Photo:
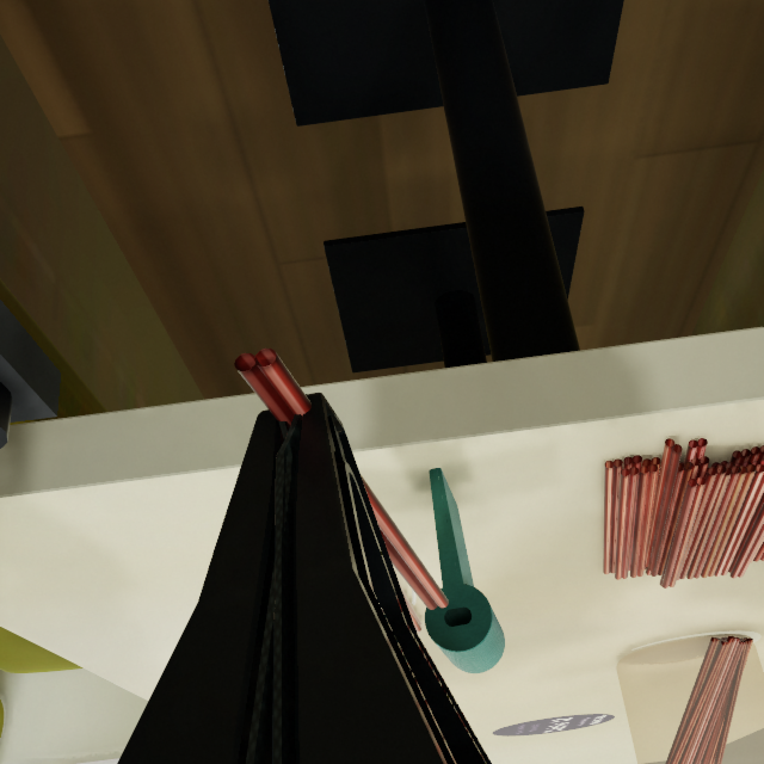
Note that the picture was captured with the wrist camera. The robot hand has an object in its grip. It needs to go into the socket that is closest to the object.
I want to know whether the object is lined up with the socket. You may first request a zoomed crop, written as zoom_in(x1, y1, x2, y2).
zoom_in(390, 540, 510, 660)
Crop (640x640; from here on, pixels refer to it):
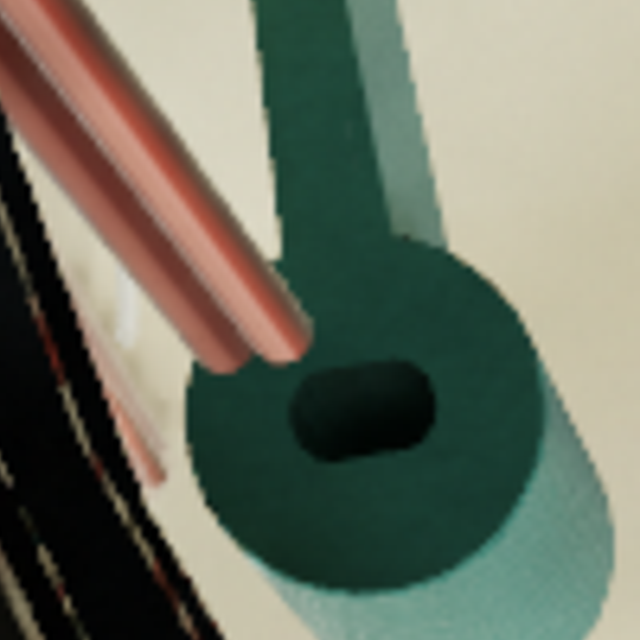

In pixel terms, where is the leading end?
(252, 339)

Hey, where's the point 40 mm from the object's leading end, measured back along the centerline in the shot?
(71, 99)

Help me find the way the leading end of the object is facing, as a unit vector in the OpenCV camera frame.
[0.24, 0.46, 0.85]

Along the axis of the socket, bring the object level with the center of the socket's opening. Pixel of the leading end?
(348, 472)

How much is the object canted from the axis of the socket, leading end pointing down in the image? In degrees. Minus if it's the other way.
1

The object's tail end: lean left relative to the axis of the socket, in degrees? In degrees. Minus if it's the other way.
1

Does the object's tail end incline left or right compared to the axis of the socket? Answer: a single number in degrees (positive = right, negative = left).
-1

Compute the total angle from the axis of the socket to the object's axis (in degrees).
1 degree
